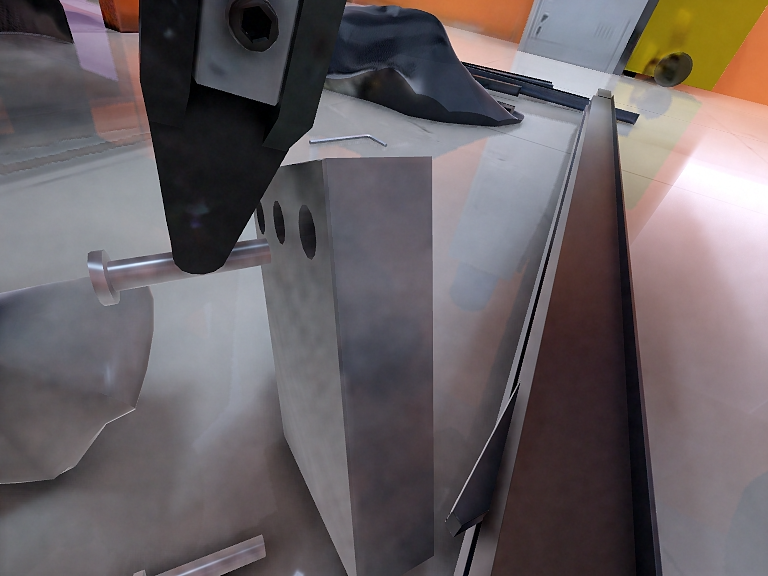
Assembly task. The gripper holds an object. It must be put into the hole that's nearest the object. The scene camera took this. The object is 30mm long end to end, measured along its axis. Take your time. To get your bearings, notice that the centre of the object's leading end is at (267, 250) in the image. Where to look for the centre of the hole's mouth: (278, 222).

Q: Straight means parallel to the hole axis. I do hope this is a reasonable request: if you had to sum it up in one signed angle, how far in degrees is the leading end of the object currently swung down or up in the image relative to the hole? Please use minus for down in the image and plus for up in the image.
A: +2°

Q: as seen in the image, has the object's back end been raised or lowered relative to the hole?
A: it's been lowered.

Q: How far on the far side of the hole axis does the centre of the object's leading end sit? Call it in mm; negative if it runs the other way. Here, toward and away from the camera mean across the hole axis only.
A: -4

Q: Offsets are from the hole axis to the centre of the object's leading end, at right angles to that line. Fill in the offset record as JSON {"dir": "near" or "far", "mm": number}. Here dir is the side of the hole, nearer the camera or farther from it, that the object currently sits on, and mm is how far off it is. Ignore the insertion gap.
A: {"dir": "near", "mm": 4}

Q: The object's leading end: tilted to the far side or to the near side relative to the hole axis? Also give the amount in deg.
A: near side, 1°
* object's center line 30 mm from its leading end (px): (97, 278)
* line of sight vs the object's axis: 81°
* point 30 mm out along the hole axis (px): (120, 237)
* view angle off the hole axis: 77°
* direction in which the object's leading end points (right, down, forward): [0.88, -0.21, 0.42]

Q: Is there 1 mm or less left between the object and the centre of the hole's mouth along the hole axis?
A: no
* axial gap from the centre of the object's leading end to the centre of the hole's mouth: 4 mm
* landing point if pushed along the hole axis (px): (287, 248)
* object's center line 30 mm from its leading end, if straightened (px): (95, 272)
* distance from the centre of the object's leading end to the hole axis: 7 mm
